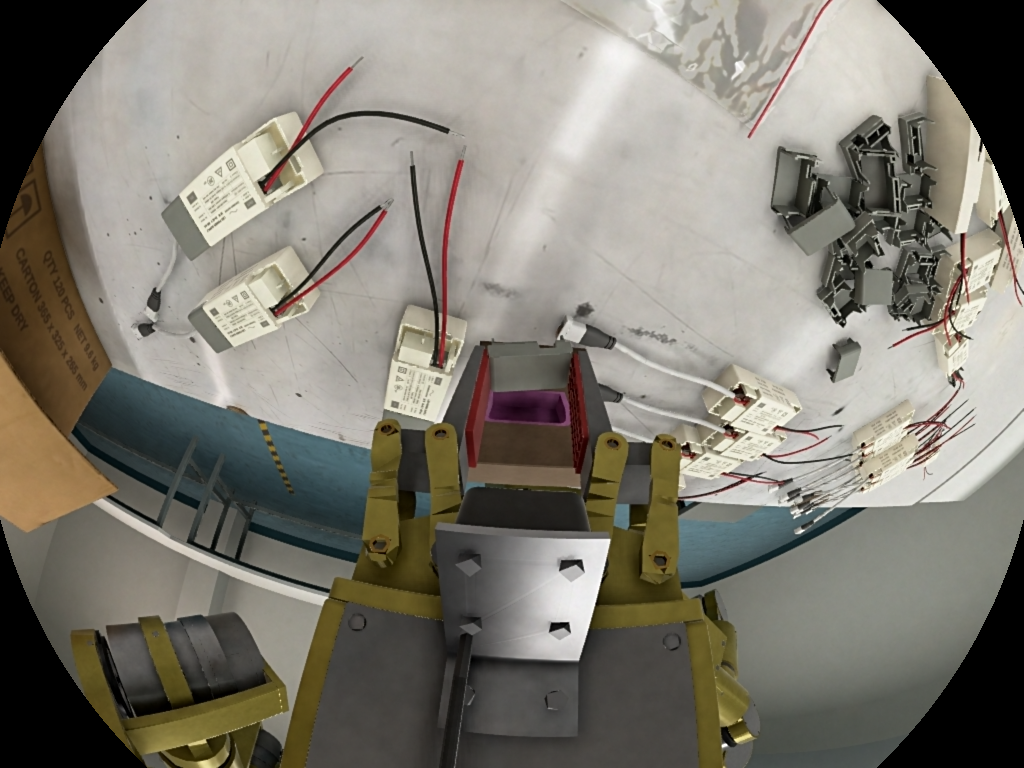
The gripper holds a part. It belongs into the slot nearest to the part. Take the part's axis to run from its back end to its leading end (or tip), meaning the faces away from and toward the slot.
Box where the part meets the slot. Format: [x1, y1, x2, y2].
[430, 290, 600, 460]
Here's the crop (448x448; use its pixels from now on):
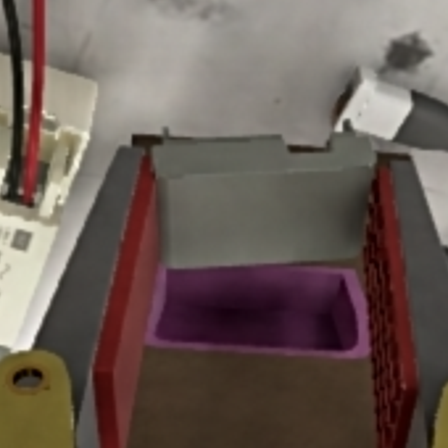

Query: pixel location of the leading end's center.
[257, 232]

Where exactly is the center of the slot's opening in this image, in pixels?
[255, 306]

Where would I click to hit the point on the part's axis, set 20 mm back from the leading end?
[261, 158]

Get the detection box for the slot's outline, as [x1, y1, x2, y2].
[150, 263, 358, 351]

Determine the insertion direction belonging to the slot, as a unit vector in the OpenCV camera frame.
[-0.07, 0.67, 0.74]

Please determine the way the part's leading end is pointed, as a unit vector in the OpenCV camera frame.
[0.00, 0.66, 0.75]

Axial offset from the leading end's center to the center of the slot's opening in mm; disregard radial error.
23.1 mm

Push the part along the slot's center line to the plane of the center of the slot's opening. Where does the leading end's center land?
[246, 304]

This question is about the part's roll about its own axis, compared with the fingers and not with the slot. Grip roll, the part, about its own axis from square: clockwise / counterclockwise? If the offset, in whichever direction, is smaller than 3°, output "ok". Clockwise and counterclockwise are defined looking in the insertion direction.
Counterclockwise

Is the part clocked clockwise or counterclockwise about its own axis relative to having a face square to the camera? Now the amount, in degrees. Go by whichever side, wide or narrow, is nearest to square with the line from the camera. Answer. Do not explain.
Counterclockwise, 8.1°

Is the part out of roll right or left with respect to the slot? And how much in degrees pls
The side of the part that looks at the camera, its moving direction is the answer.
Right, 5.7°

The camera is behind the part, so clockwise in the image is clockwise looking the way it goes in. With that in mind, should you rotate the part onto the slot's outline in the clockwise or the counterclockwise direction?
Rotate it in the clockwise direction.

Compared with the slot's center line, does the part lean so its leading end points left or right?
Right

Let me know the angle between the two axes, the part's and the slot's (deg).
4.2°
